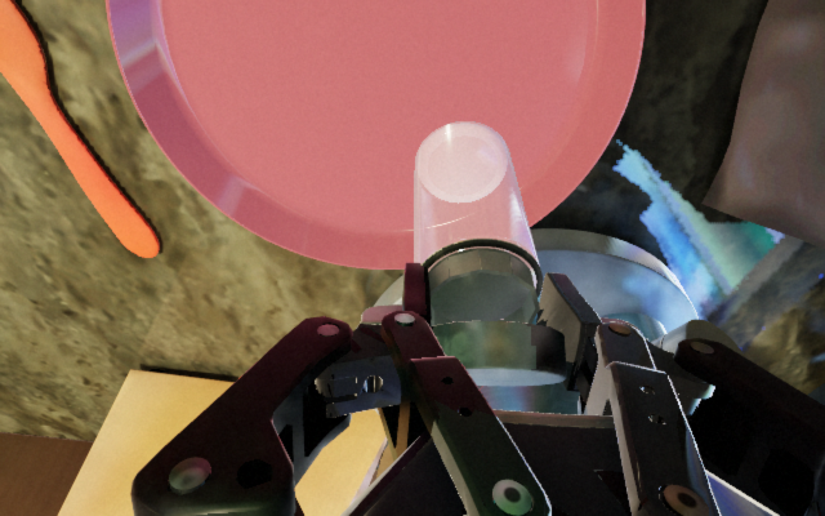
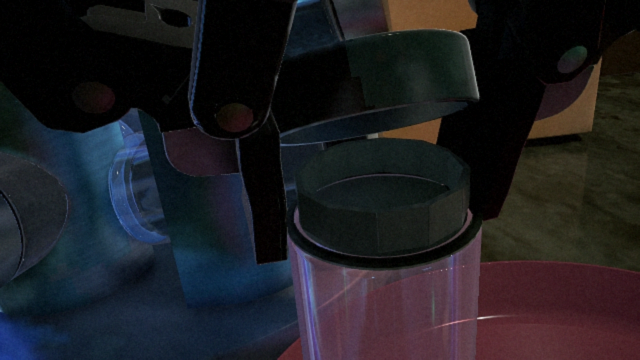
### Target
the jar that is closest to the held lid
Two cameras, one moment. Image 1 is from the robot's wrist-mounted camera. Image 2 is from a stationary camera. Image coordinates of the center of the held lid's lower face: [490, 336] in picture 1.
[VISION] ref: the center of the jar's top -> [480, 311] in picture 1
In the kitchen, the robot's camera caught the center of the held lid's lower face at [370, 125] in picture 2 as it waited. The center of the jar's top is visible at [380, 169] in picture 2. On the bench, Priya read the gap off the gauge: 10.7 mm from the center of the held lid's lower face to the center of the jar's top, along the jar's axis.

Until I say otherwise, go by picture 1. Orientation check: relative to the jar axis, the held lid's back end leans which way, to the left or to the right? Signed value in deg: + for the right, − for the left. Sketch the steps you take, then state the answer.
Leading end at [490, 336]
10 mm back along its center line: [490, 369]
If it were straight, that would be at [493, 363]
The difference has a component of 4.2 px to the left
At about 3.43 px/mm, that's 4.2 / 3.43 = 1.2 mm
Its back end leans asin(1.2 / 10) = 7° that way, so its leading end points to the right
So: -7
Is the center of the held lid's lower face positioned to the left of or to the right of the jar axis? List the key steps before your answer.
Leading end at [490, 336], jar at [480, 311]
Gap along the axis ≈ 10.7 mm
Pushed straight on, it lands at [486, 310]
Its miss has a component of 6.1 px to the right
Scale that way ≈ 3.14 px/mm
Offset = 6.1 / 3.14 = 1.9 mm
So: right
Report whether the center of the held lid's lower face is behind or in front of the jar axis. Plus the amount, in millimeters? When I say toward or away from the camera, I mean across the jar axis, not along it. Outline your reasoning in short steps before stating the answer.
Picture 1: leading end at [490, 336], jar at [480, 311]
Picture 2: leading end at [370, 125], jar at [380, 169]
Let g be the gap along the axis, d the offset away from picture 1's camera, and s the offset to the right in picture 1
s ≈ 1.9 mm
In picture 1 it looks 7.9 mm out along the axis: 0.76 g + 0.65 d - 0.01 s = 7.9
In picture 2 it looks -1.5 mm across the axis (right is positive): -0.55 d - 0.84 s = -1.5
Solving: g = 10.6 mm, d = -0.2 mm
So: 0.2 mm in front
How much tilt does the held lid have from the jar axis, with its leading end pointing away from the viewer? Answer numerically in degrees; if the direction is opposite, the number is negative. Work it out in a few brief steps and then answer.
If it were straight, the held lid would be seen about 52° from end-on
It's seen about 79° from end-on
Its back end leans 79 - 52 = 27° away from the viewer, so its leading end points toward the viewer
So: -27
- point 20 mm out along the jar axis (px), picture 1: [486, 363]
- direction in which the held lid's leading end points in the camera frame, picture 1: [0.04, -0.94, 0.34]
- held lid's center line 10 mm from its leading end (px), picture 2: [361, 77]
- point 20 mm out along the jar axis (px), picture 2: [376, 78]
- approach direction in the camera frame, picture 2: [0.09, 0.90, 0.43]
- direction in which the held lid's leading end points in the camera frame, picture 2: [0.18, 0.98, -0.02]
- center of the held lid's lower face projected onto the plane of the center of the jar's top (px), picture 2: [373, 172]
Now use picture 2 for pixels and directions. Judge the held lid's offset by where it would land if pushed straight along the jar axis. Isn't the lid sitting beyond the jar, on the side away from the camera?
No
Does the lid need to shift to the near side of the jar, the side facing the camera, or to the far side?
far
